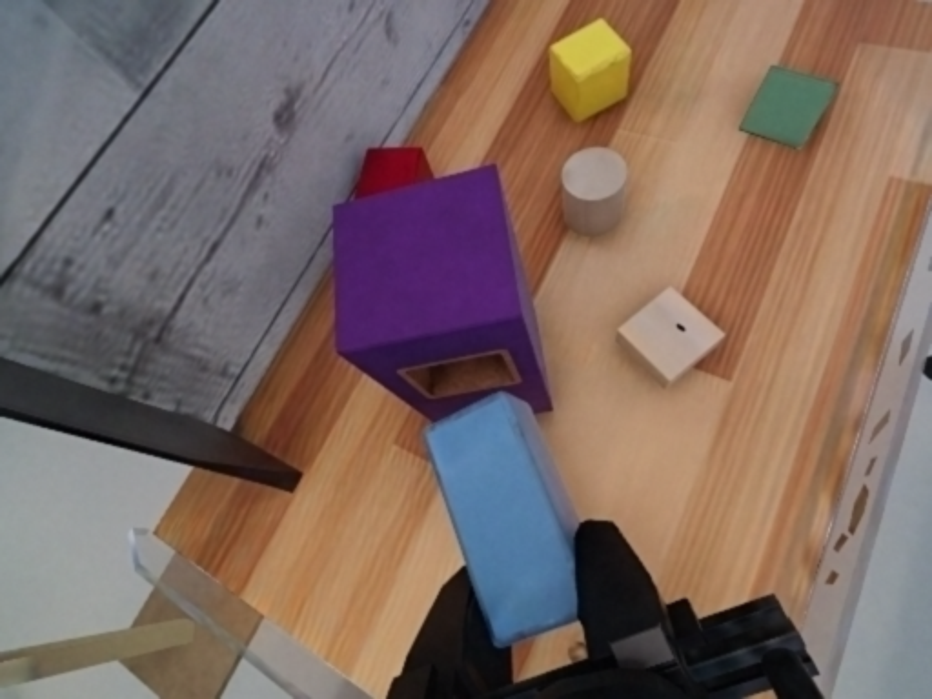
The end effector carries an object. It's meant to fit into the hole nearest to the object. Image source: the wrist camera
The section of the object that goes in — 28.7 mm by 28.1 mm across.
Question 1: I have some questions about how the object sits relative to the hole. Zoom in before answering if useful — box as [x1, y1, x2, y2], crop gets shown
[280, 229, 750, 699]
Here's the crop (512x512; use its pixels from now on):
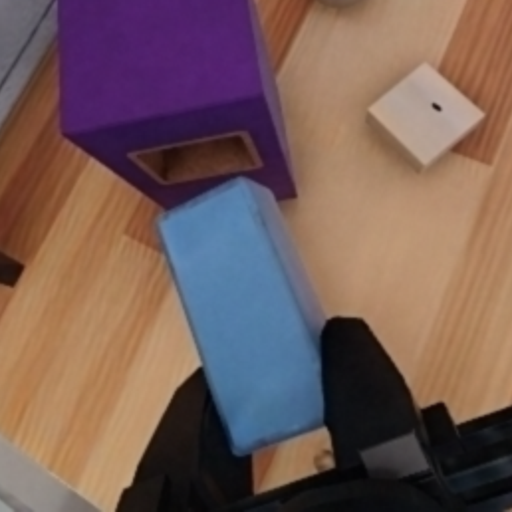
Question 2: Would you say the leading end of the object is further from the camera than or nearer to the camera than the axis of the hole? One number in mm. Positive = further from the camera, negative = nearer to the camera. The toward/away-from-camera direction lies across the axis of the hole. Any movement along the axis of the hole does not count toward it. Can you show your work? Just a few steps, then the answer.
Leading end at (213, 201), hole at (199, 160)
Gap along the axis ≈ 12.7 mm
Pushed straight in, it lands at (208, 159)
Its miss has a component of 0.3 px nearer to the camera
Scale that way ≈ 1.1 px/mm
Offset = 0.3 / 1.1 = 0.3 mm
Answer: -0.3
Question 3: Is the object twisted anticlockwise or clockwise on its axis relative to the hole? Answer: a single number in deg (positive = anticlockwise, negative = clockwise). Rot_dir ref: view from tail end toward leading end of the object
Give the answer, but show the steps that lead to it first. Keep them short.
Across its leading end, its midline runs from (172, 221) to (257, 180)
Matched to the hole, that would run from (169, 220) to (259, 182)
So it's rolled about 10° anticlockwise
Answer: 10
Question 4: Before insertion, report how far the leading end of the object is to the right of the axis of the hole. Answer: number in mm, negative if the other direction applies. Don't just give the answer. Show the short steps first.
Leading end at (213, 201), hole at (199, 160)
Gap along the axis ≈ 12.7 mm
Pushed straight in, it lands at (208, 159)
Its miss has a component of 9.1 px to the right
Scale that way ≈ 3.43 px/mm
Offset = 9.1 / 3.43 = 2.7 mm
Answer: 2.7
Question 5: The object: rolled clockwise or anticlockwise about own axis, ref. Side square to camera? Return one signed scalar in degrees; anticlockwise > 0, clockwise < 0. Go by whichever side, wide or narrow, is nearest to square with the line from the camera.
17
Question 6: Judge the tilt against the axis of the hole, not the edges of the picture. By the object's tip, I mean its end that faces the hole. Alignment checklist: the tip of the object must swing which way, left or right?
right
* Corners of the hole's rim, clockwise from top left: (134, 154), (240, 134), (256, 166), (166, 182)
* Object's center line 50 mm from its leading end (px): (285, 383)
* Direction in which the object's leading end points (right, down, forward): [-0.35, -0.86, 0.36]
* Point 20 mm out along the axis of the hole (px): (207, 228)
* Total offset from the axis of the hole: 2.7 mm
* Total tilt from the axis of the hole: 14 degrees
